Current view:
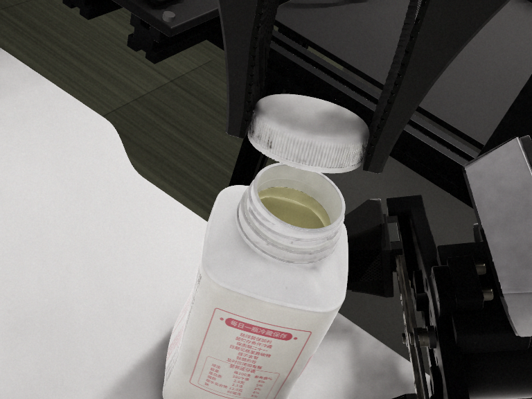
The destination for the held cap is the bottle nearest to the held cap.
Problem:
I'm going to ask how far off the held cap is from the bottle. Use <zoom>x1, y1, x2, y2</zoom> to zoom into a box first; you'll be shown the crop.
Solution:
<zoom>130, 20, 390, 280</zoom>
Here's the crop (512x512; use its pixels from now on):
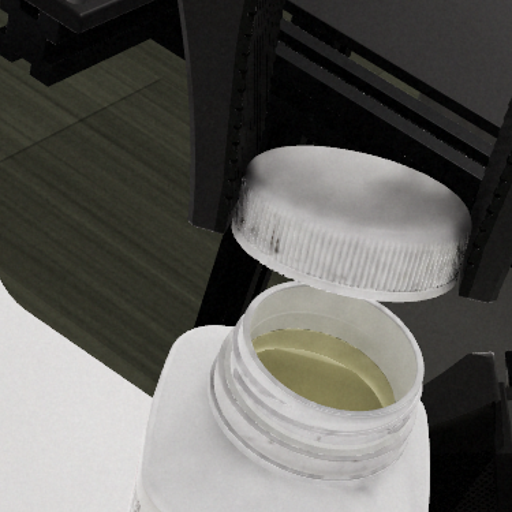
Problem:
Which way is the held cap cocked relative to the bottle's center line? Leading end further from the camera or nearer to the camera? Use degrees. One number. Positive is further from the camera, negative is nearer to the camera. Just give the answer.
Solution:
-15
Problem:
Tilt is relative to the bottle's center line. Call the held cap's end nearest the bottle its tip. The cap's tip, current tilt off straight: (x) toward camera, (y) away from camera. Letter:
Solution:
x
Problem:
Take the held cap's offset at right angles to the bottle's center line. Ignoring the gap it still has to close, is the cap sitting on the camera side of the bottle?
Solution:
Yes
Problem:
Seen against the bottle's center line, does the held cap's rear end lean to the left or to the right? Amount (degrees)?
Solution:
left, 7°
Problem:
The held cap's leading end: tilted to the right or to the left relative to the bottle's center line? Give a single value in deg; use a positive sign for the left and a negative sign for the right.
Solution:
-7
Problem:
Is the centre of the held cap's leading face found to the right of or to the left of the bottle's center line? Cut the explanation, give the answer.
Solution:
left
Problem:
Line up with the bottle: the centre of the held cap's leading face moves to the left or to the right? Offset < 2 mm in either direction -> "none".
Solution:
right
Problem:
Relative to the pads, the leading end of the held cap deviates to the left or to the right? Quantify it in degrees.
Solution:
0°
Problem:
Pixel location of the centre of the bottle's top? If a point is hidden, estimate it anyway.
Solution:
[334, 344]
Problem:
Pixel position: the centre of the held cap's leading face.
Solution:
[344, 248]
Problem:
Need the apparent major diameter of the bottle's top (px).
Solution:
191 px
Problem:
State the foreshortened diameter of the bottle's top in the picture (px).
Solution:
124 px
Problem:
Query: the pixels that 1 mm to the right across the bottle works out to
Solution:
5.4
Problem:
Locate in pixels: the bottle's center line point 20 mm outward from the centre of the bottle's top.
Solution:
[368, 264]
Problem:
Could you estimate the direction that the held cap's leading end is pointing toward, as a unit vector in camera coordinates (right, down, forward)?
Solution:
[-0.20, 0.87, 0.46]
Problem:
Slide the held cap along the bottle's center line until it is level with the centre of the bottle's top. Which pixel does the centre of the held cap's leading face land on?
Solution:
[306, 342]
